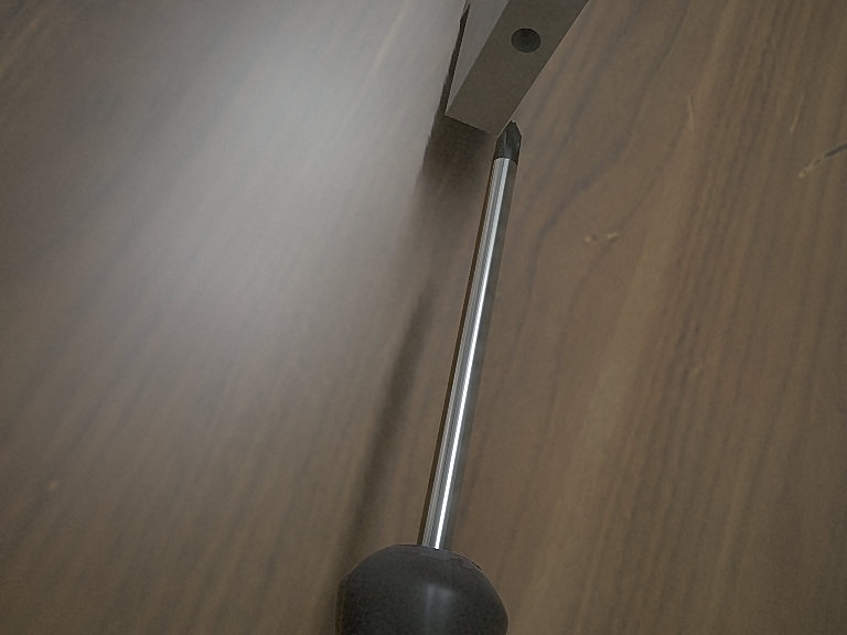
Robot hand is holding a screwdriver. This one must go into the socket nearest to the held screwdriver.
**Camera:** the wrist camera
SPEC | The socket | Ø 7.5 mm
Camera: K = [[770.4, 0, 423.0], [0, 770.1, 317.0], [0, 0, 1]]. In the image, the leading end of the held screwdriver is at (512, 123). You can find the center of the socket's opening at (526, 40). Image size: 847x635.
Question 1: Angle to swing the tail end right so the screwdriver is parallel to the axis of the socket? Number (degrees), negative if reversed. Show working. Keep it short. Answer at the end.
Leading end at (512, 123)
50 mm back along its center line: (478, 298)
If it were straight, that would be at (482, 300)
The difference has a component of 3.6 px left
At about 4.96 px/mm, that's 3.6 / 4.96 = 0.7 mm
Its tail end leans asin(0.7 / 50) = 1° that way, so its leading end points right
Final answer: 1

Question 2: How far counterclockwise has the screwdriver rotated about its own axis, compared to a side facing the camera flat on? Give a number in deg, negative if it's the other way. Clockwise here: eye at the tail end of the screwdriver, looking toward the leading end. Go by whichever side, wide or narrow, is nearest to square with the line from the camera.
-18

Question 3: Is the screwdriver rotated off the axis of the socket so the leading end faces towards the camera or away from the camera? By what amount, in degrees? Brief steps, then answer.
Leading end at (512, 123)
50 mm back along its center line: (478, 298)
If it were straight, that would be at (482, 300)
The difference has a component of 1.1 px towards the camera
At about 2.66 px/mm, that's 1.1 / 2.66 = 0.4 mm
Its tail end leans asin(0.4 / 50) = 0° that way
Final answer: 0°

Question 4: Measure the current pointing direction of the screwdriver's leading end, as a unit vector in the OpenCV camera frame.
[0.19, -0.84, 0.51]

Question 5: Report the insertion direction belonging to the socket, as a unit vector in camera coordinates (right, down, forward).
[0.18, -0.84, 0.50]

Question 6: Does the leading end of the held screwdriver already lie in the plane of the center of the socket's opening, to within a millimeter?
No

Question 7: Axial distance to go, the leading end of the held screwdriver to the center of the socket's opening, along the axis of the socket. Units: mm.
26.3 mm

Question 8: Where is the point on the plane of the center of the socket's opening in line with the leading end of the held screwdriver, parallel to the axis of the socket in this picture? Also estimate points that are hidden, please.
(524, 48)
